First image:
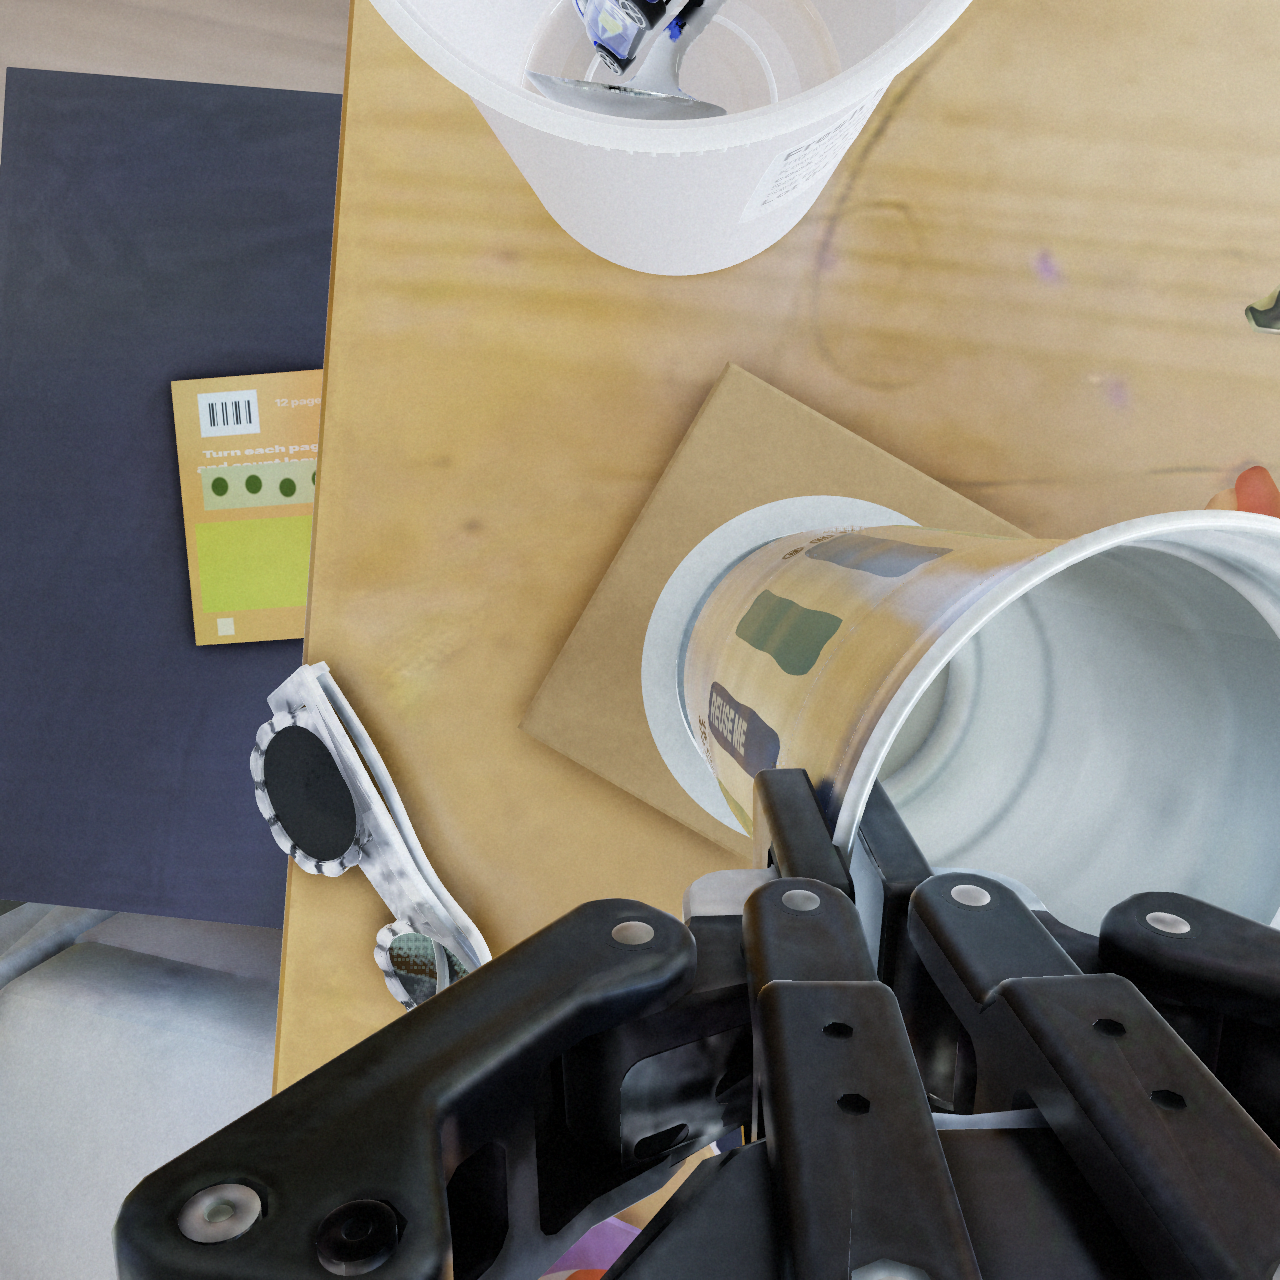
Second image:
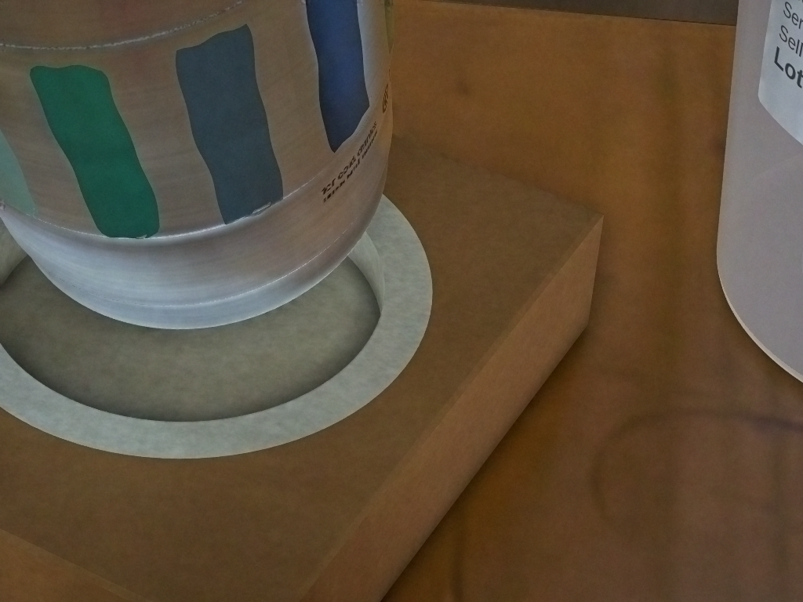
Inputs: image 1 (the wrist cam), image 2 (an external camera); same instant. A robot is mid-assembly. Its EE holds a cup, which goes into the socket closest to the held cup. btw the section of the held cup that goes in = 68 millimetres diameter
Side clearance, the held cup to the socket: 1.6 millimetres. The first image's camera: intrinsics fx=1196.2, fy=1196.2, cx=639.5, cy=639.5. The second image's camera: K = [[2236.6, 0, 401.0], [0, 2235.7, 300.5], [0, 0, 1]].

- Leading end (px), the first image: [820, 670]
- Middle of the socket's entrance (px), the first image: [819, 674]
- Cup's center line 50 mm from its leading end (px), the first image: [919, 730]
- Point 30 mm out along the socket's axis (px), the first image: [834, 685]
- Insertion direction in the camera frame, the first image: [0.04, -0.05, 1.00]
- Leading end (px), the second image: [201, 172]
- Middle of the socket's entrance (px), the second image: [186, 280]
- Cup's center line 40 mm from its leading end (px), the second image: [157, 24]
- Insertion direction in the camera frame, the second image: [-0.05, 0.74, 0.67]
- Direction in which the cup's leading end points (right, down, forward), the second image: [0.10, 0.53, 0.84]
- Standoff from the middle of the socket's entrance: 23.1 mm
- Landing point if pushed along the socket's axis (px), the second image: [201, 272]
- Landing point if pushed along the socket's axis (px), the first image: [809, 663]
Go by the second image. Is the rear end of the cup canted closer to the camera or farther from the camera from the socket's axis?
Closer
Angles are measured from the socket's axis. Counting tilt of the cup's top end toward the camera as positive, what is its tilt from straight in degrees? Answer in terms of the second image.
15°
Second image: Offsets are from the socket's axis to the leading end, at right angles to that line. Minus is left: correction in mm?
-2.8 mm
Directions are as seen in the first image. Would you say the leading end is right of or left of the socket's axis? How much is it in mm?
Left, 2.4 mm
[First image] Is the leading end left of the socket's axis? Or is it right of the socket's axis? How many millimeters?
Left, 2.4 mm
